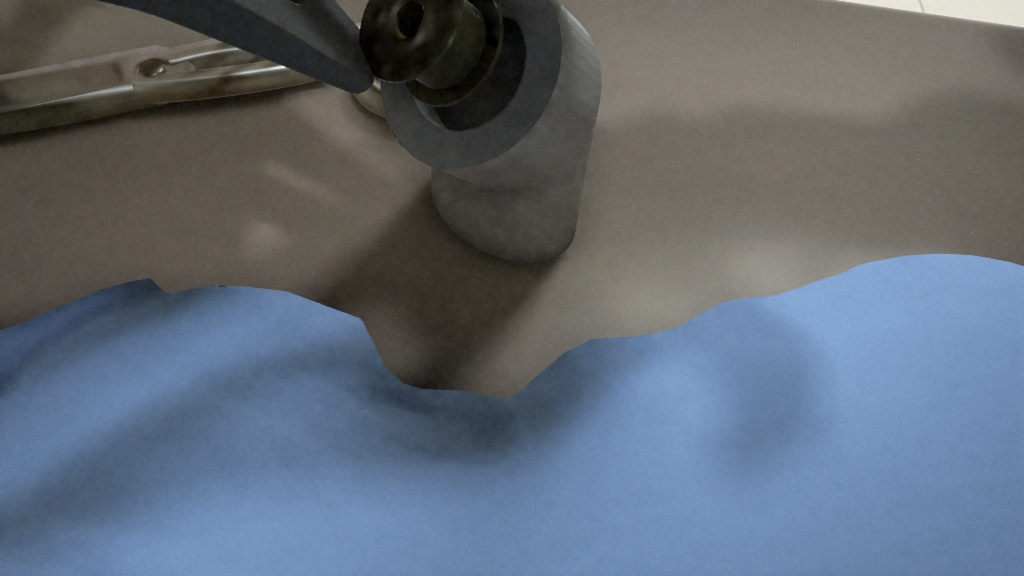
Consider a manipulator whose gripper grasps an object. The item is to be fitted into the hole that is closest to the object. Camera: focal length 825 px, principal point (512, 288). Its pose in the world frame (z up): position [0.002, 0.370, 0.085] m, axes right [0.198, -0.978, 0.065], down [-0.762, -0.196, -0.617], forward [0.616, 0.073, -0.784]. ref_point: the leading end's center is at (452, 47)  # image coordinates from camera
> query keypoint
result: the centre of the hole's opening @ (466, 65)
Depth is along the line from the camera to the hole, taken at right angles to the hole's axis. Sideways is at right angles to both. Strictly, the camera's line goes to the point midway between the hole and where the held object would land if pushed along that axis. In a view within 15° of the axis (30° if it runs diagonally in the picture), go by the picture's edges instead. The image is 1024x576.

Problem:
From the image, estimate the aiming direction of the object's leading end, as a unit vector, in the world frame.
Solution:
[0.49, -0.50, -0.71]
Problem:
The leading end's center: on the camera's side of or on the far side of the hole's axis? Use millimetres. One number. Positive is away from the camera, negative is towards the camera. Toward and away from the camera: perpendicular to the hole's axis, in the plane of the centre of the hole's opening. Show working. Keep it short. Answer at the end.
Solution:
Leading end at (452, 47), hole at (466, 65)
Gap along the axis ≈ 2.5 mm
Pushed straight in, it lands at (460, 53)
Its miss has a component of 11.3 px away from the camera
Scale that way ≈ 4.88 px/mm
Offset = 11.3 / 4.88 = 2.3 mm
=> 2.3
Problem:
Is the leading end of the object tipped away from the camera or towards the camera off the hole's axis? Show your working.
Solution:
If it were straight, the object would be seen about 37° from end-on
It's seen about 45° from end-on
Its rear end leans 45 - 37 = 8° away from the camera, so its leading end points towards the camera
=> Towards
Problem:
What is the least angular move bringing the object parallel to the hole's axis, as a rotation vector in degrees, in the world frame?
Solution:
[5, -3, 5]
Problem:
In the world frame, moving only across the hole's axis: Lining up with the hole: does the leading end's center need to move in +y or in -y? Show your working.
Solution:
Move down in the image ≈ 1.1 mm, along [-0.61, 0.39, -0.69]
Move away from the camera ≈ -2.3 mm, along [0.55, 0.83, -0.02]
y: 1.1 × 0.39 + -2.3 × 0.83 = -1.5 mm
=> -y
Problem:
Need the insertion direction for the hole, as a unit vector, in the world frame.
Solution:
[0.57, -0.39, -0.72]
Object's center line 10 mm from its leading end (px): (413, 22)
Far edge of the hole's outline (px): (422, 35)
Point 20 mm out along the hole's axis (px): (398, 20)
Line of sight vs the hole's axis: 36°
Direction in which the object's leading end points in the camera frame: [0.54, 0.16, 0.82]
